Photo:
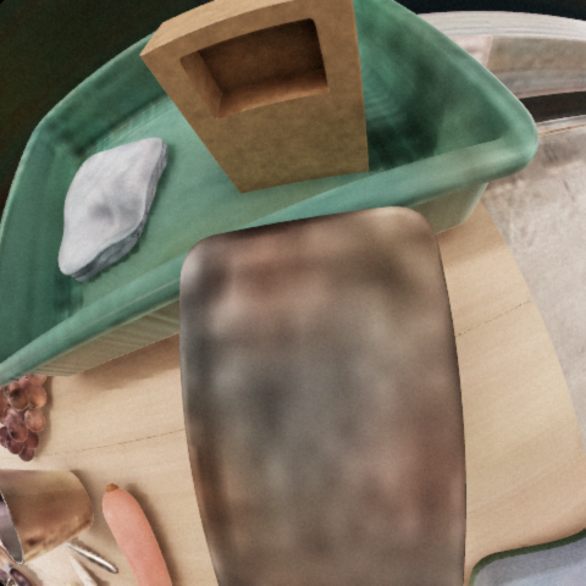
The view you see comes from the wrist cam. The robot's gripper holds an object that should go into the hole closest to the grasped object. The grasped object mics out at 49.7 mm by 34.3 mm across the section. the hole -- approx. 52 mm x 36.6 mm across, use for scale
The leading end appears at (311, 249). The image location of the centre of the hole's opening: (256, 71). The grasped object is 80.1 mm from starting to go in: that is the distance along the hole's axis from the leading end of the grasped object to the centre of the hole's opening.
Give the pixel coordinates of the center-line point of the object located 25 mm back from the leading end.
(321, 356)

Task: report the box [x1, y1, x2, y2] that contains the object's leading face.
[192, 198, 413, 282]

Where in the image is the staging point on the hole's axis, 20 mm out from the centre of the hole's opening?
(252, 100)

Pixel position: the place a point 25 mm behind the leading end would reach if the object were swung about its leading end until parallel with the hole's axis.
(319, 356)

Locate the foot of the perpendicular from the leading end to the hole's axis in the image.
(240, 257)

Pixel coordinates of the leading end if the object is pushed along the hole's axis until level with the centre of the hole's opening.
(301, 64)

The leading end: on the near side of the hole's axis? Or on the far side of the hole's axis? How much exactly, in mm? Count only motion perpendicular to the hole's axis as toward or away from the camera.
3.9 mm to the near side

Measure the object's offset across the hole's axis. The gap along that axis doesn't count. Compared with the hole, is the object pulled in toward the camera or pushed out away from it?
Pulled in

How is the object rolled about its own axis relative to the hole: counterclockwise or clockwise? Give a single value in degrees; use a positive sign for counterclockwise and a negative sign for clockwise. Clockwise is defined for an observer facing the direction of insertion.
-2

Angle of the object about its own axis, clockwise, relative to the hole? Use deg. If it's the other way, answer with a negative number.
+2

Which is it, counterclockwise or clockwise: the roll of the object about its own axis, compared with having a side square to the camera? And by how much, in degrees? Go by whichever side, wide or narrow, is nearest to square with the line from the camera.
8 degrees counterclockwise

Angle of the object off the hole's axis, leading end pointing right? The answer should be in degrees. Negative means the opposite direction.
-1

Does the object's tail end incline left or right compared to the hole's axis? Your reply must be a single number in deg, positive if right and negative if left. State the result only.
+1

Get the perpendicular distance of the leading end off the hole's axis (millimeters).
17.6
